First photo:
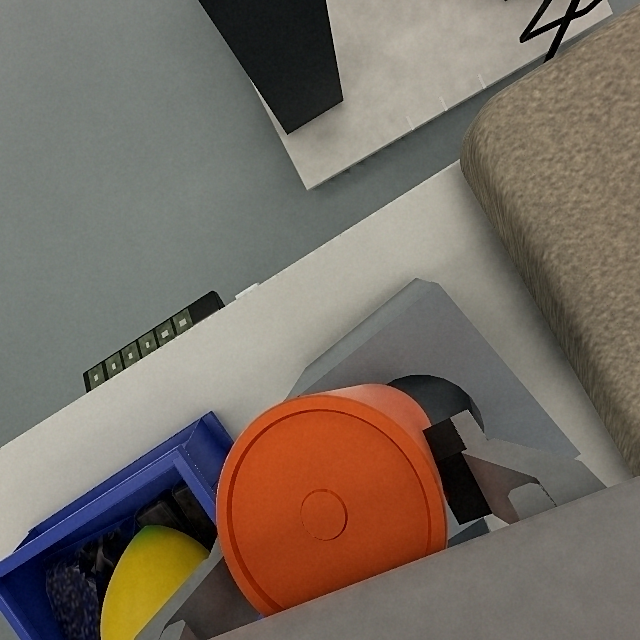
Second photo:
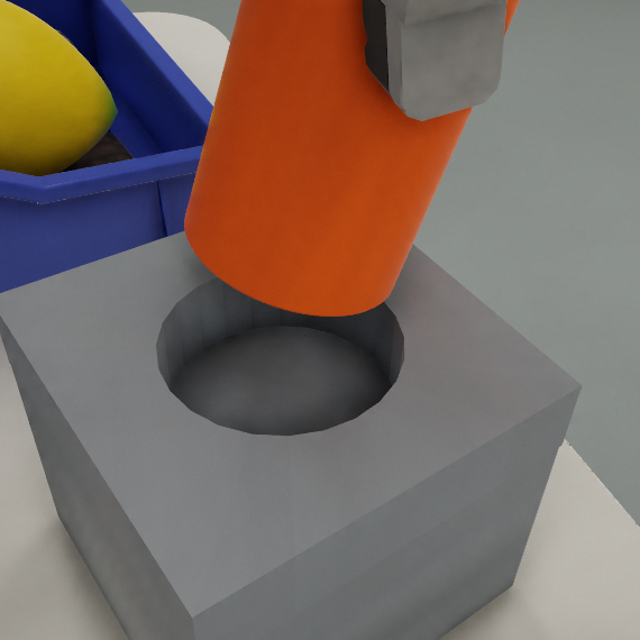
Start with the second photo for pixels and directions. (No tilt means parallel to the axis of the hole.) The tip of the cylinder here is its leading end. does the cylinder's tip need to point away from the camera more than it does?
yes
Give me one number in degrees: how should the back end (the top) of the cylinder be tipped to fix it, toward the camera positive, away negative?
+5°
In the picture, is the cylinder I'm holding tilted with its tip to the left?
Yes
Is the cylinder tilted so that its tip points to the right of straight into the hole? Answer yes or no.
no
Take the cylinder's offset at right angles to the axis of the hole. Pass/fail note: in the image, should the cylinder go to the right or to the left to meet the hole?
To the left
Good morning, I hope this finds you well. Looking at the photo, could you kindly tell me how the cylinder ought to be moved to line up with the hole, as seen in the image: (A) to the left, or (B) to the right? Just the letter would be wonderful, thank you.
A
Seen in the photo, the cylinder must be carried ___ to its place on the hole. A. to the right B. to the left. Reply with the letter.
B
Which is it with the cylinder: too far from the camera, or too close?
Too far from the camera, 19.6 mm.
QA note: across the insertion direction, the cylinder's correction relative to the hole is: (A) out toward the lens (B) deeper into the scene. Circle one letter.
A
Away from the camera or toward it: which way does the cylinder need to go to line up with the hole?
toward
